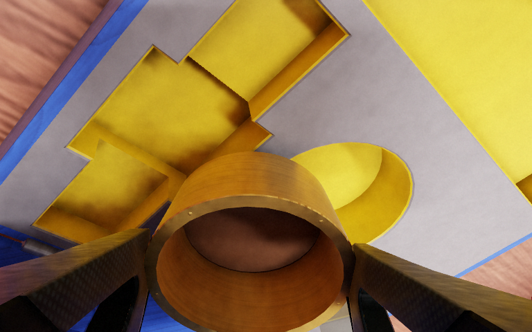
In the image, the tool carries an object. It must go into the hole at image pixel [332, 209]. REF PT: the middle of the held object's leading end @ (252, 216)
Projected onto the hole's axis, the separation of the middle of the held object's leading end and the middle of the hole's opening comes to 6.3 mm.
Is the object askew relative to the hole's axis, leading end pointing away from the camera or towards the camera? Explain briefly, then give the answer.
If it were straight, the object would be seen about 48° from end-on
It's seen about 40° from end-on
Its rear end leans 48 - 40 = 8° towards the camera, so its leading end points away from the camera
So: away

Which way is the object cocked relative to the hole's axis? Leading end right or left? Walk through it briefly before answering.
Leading end at (252, 216)
20 mm back along its center line: (251, 262)
If it were straight, that would be at (260, 267)
The difference has a component of 7.5 px left
At about 3.48 px/mm, that's 7.5 / 3.48 = 2.2 mm
Its rear end leans asin(2.2 / 20) = 6° that way, so its leading end points right
So: right

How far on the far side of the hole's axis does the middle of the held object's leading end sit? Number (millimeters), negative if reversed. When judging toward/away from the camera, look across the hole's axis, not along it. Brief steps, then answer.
Leading end at (252, 216), hole at (332, 209)
Gap along the axis ≈ 6.3 mm
Pushed straight in, it lands at (250, 202)
Its miss has a component of 26.7 px towards the camera
Scale that way ≈ 1.95 px/mm
Offset = 26.7 / 1.95 = 13.7 mm
So: -13.7
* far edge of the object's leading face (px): (269, 269)
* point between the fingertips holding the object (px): (251, 255)
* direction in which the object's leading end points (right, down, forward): [0.00, -0.55, 0.83]
